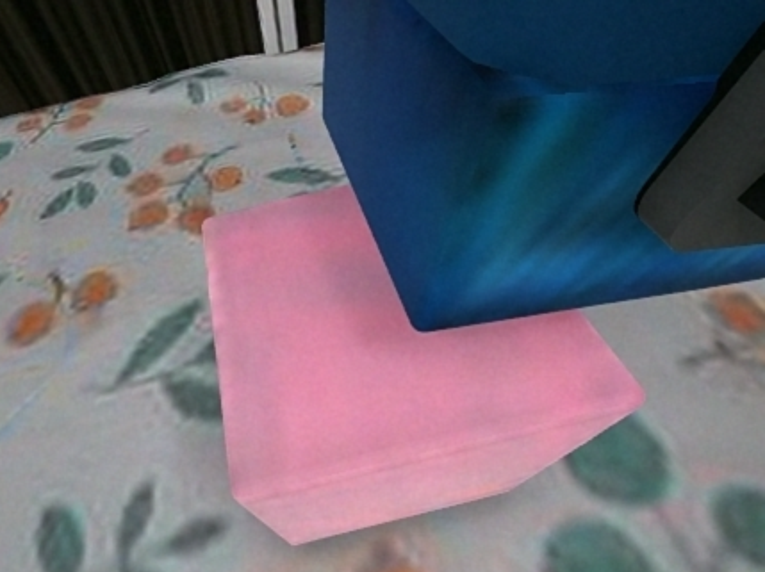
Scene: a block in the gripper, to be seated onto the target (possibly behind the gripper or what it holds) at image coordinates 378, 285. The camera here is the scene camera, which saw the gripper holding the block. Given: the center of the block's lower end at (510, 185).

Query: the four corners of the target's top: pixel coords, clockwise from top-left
(199, 213), (466, 154), (655, 397), (230, 505)
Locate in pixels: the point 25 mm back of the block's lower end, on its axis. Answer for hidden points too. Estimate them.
(583, 31)
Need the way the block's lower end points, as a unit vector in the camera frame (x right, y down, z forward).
[-0.01, 0.57, 0.82]
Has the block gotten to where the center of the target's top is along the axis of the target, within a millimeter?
No
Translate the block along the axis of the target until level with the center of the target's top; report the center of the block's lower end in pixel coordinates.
(493, 228)
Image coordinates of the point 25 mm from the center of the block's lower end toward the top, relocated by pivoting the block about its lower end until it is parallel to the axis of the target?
(568, 35)
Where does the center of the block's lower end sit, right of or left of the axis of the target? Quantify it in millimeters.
Right, 20 mm
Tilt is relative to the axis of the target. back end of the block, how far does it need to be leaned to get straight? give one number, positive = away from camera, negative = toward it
-4.5°
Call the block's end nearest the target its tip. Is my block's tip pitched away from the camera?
No.
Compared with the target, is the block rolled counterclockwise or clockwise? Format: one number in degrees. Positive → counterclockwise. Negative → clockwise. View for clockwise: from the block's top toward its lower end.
-1.5
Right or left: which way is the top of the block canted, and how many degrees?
Right, 4.6 degrees
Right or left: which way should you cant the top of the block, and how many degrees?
Left, 4.6 degrees
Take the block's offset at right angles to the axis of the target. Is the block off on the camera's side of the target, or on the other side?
the other side
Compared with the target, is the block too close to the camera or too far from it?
Too far
